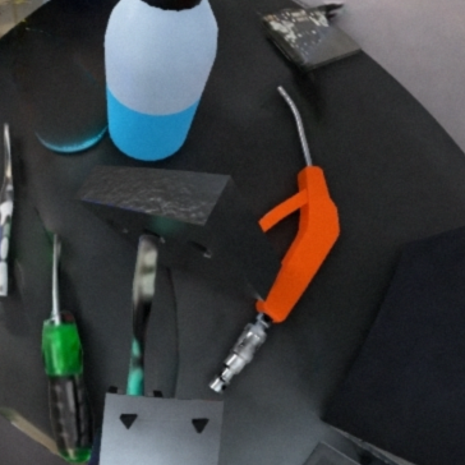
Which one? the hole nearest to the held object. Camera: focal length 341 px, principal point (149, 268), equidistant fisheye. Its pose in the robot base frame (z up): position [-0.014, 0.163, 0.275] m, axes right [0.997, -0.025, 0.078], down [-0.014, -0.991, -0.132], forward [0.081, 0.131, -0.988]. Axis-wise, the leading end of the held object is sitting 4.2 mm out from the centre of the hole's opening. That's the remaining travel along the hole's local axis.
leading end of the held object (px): (149, 237)
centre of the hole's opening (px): (153, 235)
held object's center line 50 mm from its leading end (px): (137, 326)
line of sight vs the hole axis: 76 degrees
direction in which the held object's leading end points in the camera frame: [0.13, -0.97, 0.19]
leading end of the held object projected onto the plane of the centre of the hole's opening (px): (153, 231)
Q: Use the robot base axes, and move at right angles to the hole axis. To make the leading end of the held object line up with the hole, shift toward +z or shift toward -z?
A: -z
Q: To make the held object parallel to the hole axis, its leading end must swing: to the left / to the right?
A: right
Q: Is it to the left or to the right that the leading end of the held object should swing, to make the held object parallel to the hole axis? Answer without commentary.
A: right
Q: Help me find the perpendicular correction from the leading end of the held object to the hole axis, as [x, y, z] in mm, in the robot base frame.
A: [0.8, -0.4, -10.0]
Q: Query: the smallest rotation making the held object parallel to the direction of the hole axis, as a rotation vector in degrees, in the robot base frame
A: [2, -1, -22]
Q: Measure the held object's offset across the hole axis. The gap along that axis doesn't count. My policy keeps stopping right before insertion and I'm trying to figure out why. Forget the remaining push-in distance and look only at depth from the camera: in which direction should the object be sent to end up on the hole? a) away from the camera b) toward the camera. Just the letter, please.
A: a
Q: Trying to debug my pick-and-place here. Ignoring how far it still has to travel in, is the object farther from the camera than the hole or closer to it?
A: Closer
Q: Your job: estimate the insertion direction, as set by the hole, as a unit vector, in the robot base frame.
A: [0.51, 0.86, 0.00]
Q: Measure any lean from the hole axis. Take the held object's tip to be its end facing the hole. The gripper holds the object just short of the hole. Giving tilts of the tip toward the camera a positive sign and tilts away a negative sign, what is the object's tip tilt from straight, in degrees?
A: -4°
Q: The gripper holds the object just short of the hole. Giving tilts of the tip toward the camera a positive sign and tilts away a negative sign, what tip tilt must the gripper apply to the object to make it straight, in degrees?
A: +4°
